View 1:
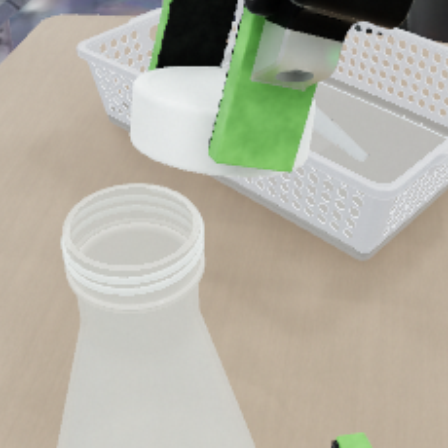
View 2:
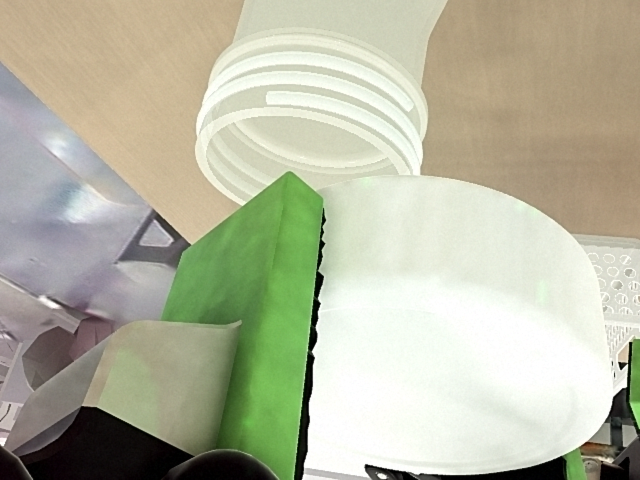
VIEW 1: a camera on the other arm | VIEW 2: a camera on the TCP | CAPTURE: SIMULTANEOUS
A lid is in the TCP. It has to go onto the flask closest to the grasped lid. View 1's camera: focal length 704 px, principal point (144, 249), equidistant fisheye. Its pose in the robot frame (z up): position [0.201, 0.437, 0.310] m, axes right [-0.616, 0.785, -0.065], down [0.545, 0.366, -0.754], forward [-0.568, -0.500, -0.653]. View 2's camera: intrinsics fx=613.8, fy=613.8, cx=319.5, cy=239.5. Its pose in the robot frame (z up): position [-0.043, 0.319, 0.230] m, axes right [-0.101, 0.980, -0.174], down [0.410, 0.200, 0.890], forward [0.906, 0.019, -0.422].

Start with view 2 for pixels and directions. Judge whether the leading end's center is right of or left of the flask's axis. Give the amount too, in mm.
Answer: 24 mm right

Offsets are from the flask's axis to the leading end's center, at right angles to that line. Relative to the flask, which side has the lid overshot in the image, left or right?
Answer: Right

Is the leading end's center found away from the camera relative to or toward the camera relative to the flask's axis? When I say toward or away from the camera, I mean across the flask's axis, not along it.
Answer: Toward

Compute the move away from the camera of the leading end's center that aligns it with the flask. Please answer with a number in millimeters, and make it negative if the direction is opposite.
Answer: +17

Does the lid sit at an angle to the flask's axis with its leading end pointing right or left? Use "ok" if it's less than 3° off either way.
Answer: ok

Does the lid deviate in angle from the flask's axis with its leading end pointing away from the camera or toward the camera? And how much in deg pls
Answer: 15° away
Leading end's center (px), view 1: (219, 144)
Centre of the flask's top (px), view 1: (131, 223)
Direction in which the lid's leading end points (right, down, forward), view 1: [-0.06, 0.88, 0.47]
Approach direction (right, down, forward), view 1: [0.06, 0.75, 0.65]
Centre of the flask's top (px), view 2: (302, 176)
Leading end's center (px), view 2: (414, 296)
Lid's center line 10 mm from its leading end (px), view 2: (408, 350)
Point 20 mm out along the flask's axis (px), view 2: (283, 263)
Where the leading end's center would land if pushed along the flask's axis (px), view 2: (431, 149)
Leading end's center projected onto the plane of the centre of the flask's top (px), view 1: (219, 217)

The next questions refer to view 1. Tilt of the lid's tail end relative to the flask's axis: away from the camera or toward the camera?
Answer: Away

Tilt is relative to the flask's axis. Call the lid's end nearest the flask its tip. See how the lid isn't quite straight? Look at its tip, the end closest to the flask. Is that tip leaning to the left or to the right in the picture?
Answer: Left
